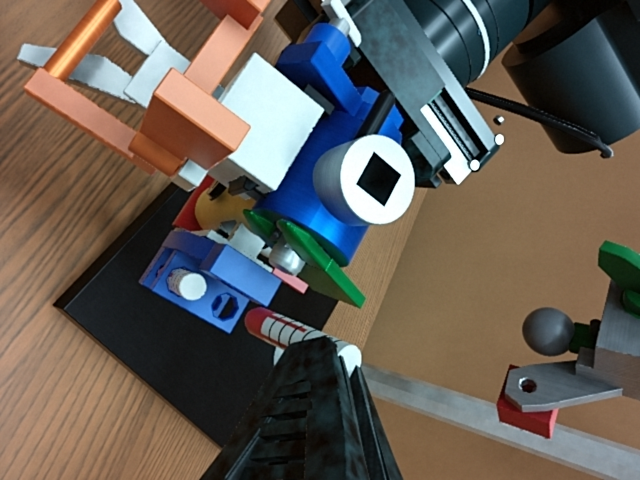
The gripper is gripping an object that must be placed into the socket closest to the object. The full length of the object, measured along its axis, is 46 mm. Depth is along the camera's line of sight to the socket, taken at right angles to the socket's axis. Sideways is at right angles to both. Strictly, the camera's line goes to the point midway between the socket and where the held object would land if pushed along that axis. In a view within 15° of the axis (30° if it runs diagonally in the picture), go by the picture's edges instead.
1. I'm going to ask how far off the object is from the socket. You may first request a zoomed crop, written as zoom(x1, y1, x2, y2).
zoom(170, 240, 340, 410)
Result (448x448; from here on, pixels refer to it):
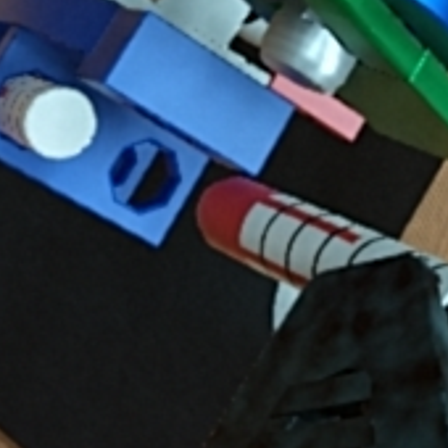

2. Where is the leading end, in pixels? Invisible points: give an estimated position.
(220, 207)

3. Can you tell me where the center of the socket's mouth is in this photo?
(144, 176)

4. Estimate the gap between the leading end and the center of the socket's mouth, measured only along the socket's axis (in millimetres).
34.7 mm

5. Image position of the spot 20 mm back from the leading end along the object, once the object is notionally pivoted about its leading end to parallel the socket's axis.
(286, 237)

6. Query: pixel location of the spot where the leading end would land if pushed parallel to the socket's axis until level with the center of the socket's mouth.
(134, 170)

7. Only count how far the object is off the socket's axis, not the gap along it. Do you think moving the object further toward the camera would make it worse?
Yes

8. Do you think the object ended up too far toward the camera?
Yes

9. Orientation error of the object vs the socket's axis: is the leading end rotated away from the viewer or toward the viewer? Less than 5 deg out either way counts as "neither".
Toward
